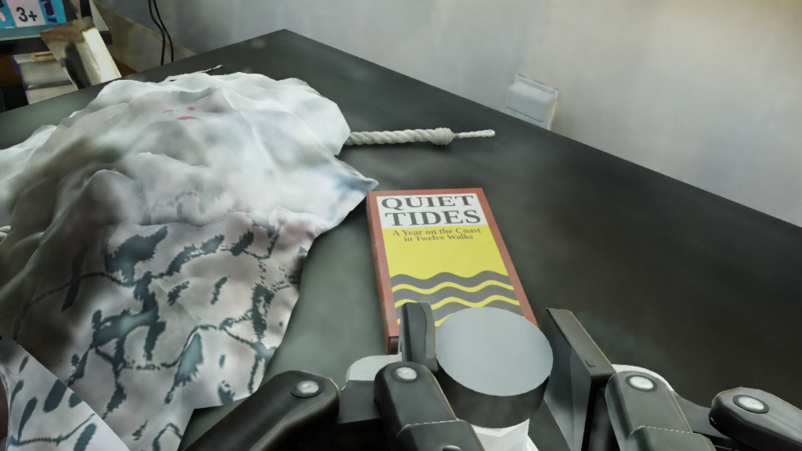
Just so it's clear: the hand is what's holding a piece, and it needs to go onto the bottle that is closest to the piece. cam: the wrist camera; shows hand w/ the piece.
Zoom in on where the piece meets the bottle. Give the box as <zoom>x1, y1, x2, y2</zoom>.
<zoom>400, 251, 600, 451</zoom>
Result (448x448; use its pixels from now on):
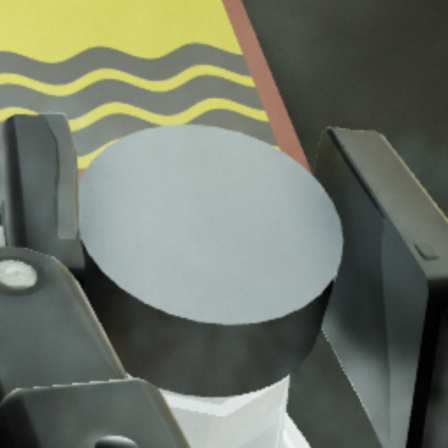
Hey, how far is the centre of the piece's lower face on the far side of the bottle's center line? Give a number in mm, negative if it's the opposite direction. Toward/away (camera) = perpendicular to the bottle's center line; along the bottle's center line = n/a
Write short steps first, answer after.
Leading end at (192, 289), bottle at (188, 324)
Gap along the axis ≈ 1.9 mm
Pushed straight on, it lands at (190, 299)
Its miss has a component of 23.9 px farther from the camera
Scale that way ≈ 6.76 px/mm
Offset = 23.9 / 6.76 = 3.5 mm
=> 3.5
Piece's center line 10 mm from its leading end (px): (205, 229)
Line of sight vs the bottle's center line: 40°
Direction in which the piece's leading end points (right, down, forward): [-0.06, 0.81, 0.58]
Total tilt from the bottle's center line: 1°
